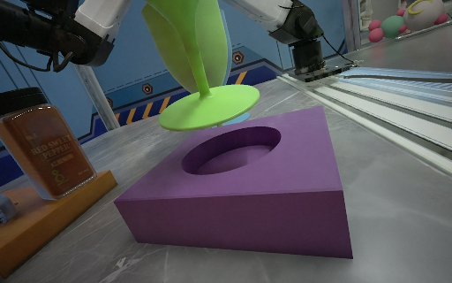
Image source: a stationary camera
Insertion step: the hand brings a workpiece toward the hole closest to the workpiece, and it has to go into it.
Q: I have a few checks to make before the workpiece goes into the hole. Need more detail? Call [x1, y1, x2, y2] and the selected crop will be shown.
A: [80, 0, 340, 260]
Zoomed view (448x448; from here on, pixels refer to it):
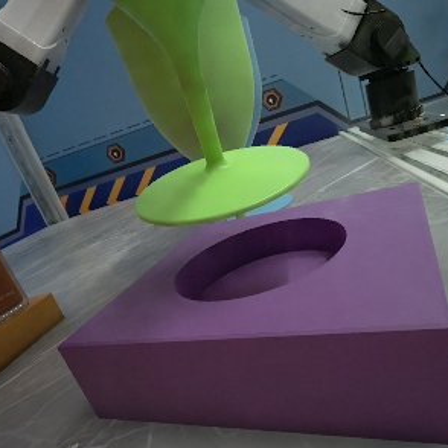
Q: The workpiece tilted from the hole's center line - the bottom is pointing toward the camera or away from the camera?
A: away
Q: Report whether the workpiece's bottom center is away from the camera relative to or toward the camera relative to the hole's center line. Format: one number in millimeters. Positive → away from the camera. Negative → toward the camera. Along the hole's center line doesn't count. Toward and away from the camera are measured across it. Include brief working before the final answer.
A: Bottom at (221, 182), hole at (257, 252)
Gap along the axis ≈ 32.4 mm
Pushed straight in, it lands at (245, 250)
Its miss has a component of 6.4 px away from the camera
Scale that way ≈ 0.77 px/mm
Offset = 6.4 / 0.77 = 8.3 mm
Answer: 8.3
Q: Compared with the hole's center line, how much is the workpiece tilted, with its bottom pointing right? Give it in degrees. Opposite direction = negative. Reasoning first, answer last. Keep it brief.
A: Bottom at (221, 182)
50 mm back along its center line: (183, 52)
If it were straight, that would be at (178, 56)
The difference has a component of 5.9 px right
At about 2.71 px/mm, that's 5.9 / 2.71 = 2.2 mm
Its tail end leans asin(2.2 / 50) = 3° that way, so its bottom points left
Answer: -3
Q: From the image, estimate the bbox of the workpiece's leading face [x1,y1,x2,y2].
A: [136, 149, 310, 227]
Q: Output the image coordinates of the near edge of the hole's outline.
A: (272, 289)
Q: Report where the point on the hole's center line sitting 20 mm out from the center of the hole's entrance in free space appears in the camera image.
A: (243, 209)
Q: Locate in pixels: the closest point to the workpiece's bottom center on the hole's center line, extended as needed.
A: (233, 181)
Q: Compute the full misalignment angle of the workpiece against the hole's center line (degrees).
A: 11°
